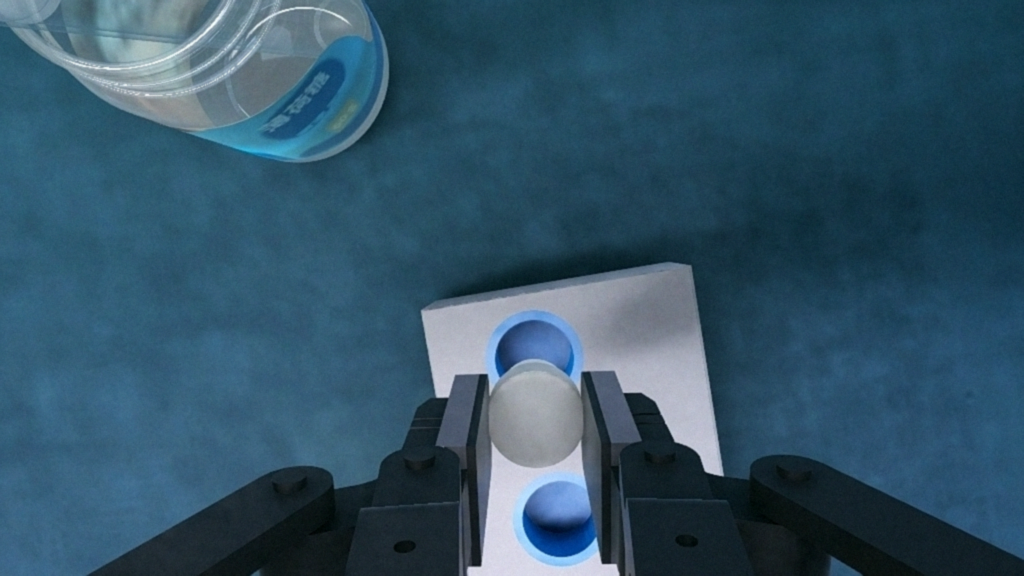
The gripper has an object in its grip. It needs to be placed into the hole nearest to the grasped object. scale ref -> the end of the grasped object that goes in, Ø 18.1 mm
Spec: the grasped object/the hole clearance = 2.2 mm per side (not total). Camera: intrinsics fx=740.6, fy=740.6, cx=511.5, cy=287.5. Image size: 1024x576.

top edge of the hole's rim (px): (534, 319)
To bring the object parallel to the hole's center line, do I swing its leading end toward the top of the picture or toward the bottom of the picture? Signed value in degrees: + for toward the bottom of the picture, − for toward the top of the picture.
0
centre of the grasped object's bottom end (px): (534, 391)
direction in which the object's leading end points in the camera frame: [0.02, -0.06, 1.00]
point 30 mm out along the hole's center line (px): (535, 378)
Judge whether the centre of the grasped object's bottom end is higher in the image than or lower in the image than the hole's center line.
lower
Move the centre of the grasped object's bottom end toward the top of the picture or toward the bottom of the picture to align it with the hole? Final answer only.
up
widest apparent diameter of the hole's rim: 79 px
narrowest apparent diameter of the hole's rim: 78 px
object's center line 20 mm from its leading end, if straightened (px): (534, 410)
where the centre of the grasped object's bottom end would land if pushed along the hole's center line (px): (533, 370)
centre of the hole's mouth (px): (534, 359)
